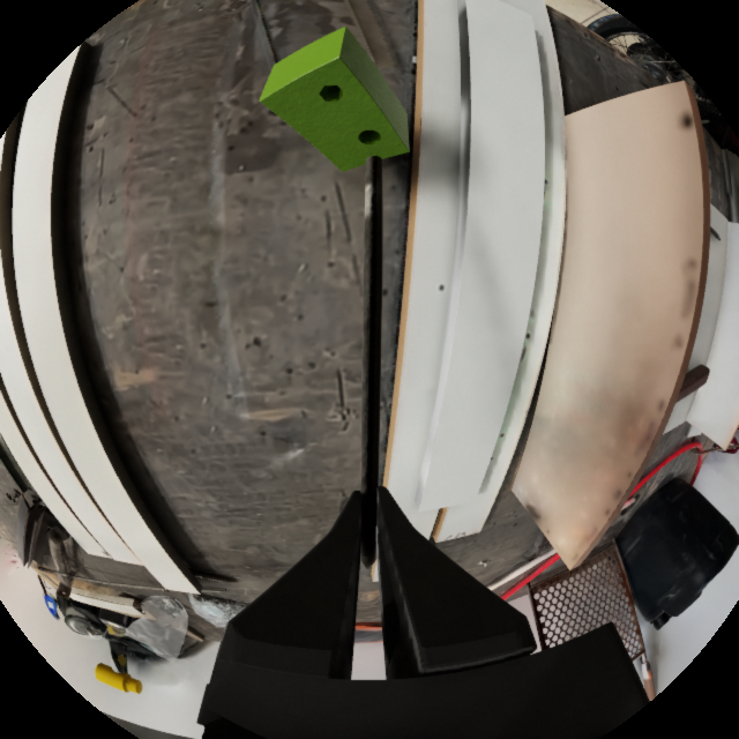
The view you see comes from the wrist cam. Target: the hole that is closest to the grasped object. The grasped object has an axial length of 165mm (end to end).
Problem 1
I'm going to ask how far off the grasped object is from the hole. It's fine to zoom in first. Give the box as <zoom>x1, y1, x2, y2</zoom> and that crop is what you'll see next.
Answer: <zoom>290, 80, 440, 230</zoom>
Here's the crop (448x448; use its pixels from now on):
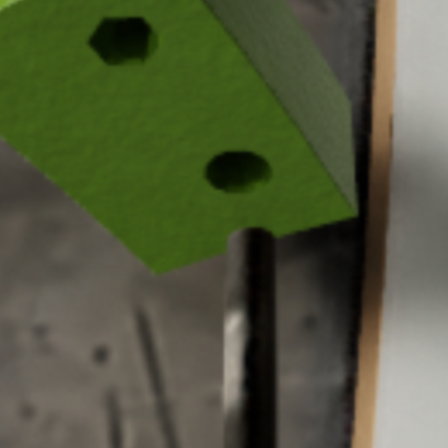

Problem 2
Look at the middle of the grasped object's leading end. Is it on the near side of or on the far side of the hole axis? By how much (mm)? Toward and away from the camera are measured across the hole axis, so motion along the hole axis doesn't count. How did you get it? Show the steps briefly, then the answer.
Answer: Leading end at (251, 241), hole at (238, 172)
Gap along the axis ≈ 21.1 mm
Pushed straight in, it lands at (254, 145)
Its miss has a component of 27.3 px to the near side
Scale that way ≈ 4.35 px/mm
Offset = 27.3 / 4.35 = 6.3 mm
Answer: 6.3 mm to the near side

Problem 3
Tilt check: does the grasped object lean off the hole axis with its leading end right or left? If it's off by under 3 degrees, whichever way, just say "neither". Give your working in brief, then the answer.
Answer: Leading end at (251, 241)
20 mm back along its center line: (250, 356)
If it were straight, that would be at (249, 353)
The difference has a component of 1.3 px right
At about 7.83 px/mm, that's 1.3 / 7.83 = 0.2 mm
Its rear end leans asin(0.2 / 20) = 1° that way, so its leading end points left
Answer: neither
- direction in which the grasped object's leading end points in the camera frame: [0.01, -1.00, -0.01]
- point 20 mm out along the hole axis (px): (235, 263)
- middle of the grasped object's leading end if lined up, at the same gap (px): (234, 268)
